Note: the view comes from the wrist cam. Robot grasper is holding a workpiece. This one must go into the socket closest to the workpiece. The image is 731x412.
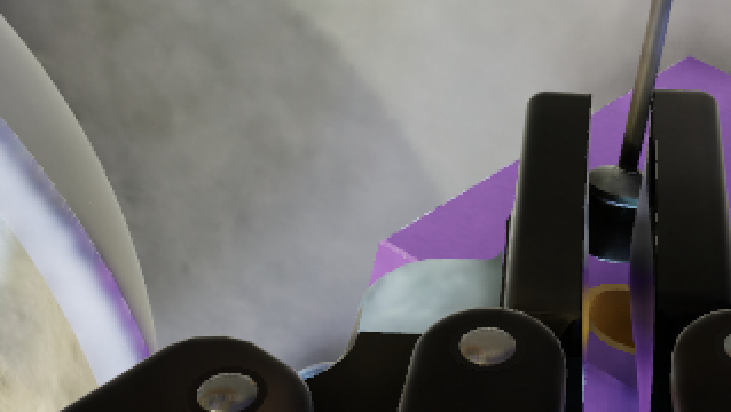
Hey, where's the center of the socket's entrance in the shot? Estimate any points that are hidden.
[633, 319]
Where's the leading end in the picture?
[610, 249]
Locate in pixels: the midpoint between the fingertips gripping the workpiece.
[620, 159]
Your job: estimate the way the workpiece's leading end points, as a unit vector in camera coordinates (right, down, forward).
[-0.16, 0.92, 0.36]
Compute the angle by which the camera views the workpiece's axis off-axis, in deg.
66 deg
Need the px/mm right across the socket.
9.1
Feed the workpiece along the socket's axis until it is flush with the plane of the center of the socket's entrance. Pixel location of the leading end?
[585, 326]
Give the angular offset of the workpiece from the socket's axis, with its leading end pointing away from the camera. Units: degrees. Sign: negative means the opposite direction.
-8
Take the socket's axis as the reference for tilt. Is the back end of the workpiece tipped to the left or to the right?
left
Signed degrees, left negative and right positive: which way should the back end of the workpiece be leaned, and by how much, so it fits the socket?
+6°
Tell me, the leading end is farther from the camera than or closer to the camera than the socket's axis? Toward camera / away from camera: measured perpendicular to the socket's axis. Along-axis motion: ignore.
Closer
